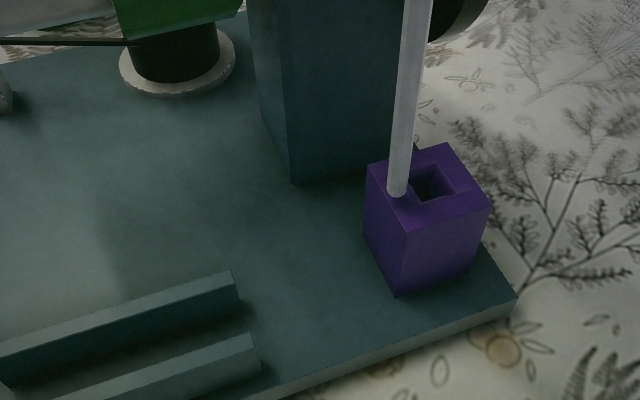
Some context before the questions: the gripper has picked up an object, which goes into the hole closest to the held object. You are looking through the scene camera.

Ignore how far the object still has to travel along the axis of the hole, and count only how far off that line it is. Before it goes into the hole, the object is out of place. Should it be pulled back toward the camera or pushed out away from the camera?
Pushed out
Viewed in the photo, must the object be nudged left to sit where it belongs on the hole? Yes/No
No
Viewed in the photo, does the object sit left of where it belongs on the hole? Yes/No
Yes
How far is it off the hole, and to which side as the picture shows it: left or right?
8.1 mm to the left
